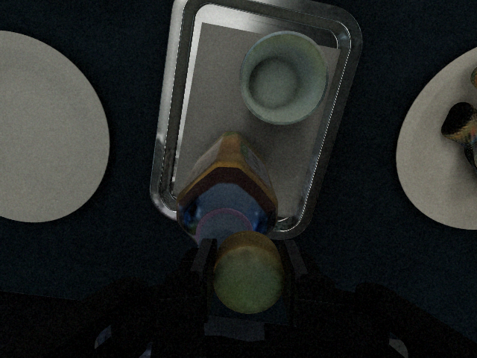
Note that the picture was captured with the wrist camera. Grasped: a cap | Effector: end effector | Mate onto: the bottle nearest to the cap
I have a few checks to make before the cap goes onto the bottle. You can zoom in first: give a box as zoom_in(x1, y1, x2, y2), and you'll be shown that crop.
zoom_in(190, 200, 340, 350)
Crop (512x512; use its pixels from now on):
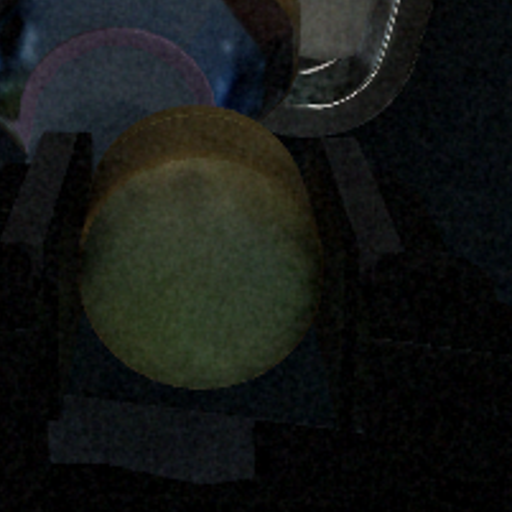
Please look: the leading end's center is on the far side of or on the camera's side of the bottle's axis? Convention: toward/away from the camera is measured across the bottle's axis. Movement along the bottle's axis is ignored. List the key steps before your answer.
Leading end at (197, 211), bottle at (112, 181)
Gap along the axis ≈ 8.9 mm
Pushed straight on, it lands at (196, 180)
Its miss has a component of 5.6 px towards the camera
Scale that way ≈ 5.81 px/mm
Offset = 5.6 / 5.81 = 1.0 mm
Answer: Camera's side
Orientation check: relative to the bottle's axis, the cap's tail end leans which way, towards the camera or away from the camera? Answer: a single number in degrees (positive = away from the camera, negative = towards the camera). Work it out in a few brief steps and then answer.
If it were straight, the cap would be seen about 31° from end-on
It's seen about 21° from end-on
Its tail end leans 31 - 21 = 10° towards the camera, so its leading end points away from the camera
Answer: -10
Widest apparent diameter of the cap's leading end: 220 px
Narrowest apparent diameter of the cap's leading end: 211 px
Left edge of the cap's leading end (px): (87, 205)
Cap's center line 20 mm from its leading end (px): (198, 271)
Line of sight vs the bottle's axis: 30 deg
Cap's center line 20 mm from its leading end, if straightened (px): (199, 295)
